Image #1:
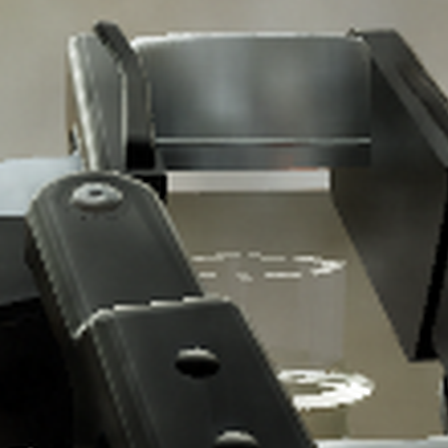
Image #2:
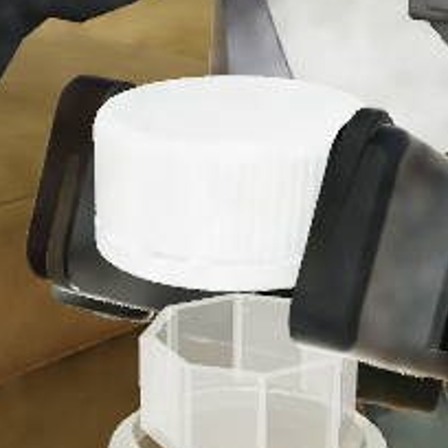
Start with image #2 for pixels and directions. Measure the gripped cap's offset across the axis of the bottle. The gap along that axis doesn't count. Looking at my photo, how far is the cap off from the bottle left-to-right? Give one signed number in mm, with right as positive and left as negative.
-1.6 mm

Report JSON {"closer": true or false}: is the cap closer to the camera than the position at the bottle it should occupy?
{"closer": true}
